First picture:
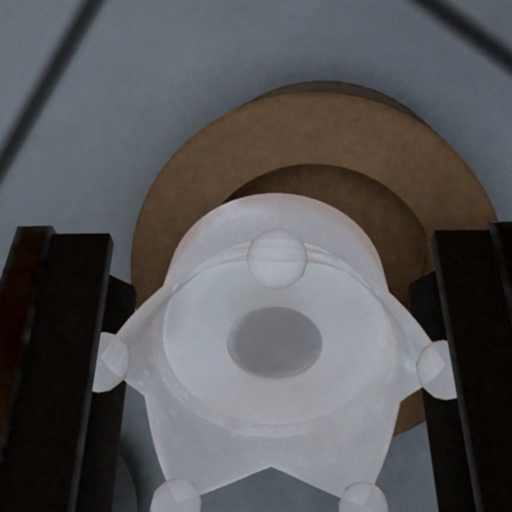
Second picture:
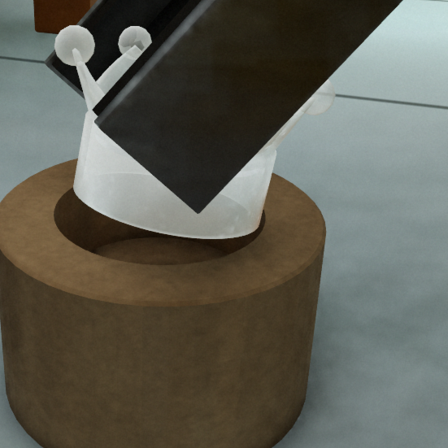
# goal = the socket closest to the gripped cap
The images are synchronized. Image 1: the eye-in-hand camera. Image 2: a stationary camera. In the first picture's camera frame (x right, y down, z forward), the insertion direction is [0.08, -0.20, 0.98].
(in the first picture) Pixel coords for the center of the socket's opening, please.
[314, 283]

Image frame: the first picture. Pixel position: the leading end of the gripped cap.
[276, 290]

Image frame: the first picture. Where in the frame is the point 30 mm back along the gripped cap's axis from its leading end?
[272, 417]

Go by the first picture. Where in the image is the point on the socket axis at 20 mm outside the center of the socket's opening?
[307, 331]

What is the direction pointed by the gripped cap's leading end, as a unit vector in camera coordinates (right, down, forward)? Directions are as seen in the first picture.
[-0.01, -0.40, 0.92]

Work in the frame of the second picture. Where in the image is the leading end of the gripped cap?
[166, 202]

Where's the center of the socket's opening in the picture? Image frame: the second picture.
[159, 210]

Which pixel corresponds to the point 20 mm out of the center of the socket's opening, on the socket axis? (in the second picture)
[161, 122]

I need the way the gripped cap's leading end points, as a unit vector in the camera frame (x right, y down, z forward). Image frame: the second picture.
[-0.19, 0.95, 0.25]

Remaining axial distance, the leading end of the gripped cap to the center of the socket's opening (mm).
5.0 mm

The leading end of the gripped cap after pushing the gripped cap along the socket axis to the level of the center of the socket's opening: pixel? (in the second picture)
[166, 224]

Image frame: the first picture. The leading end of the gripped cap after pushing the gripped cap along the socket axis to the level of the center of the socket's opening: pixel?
[279, 279]

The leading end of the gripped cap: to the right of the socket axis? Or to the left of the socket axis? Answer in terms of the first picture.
Left

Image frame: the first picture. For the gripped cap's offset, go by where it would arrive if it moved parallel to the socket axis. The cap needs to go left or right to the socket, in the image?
Right

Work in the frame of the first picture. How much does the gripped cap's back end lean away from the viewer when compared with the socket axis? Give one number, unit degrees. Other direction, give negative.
11

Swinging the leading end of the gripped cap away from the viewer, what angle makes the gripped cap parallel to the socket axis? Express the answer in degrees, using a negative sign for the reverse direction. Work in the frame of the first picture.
11

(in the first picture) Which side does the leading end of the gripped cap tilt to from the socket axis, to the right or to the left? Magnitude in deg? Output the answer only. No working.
Left, 7 deg
